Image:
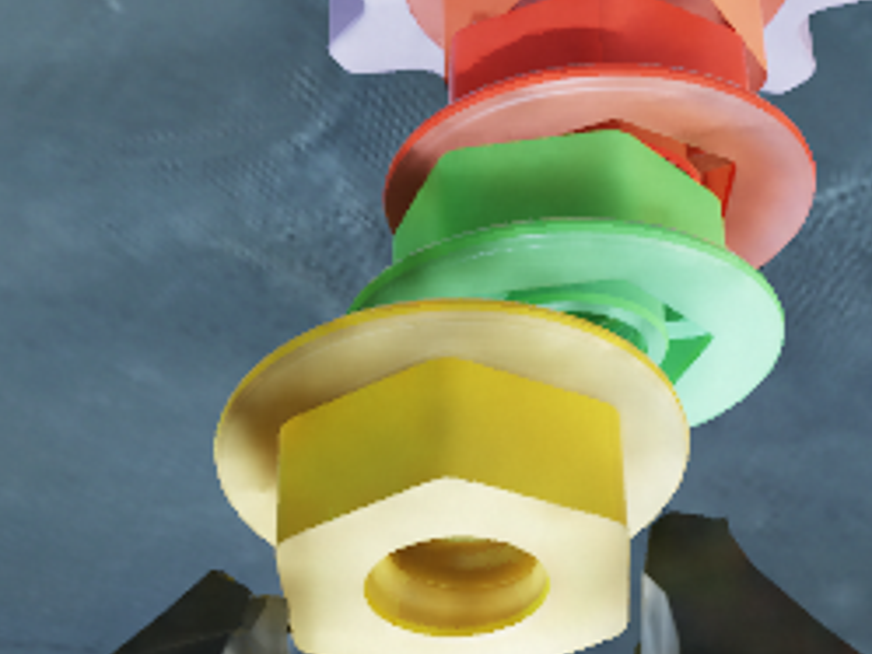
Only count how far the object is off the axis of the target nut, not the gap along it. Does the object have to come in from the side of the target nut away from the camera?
No
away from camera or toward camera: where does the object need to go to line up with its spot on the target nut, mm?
away from camera, 3.8 mm
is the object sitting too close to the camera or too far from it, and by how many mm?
too close to the camera, 3.8 mm
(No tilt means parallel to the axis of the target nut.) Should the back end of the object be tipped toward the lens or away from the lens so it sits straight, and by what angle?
Away from the lens, 9°
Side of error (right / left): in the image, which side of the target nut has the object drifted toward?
Left
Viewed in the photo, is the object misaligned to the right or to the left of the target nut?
Left
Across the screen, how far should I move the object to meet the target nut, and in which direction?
8.4 mm to the right
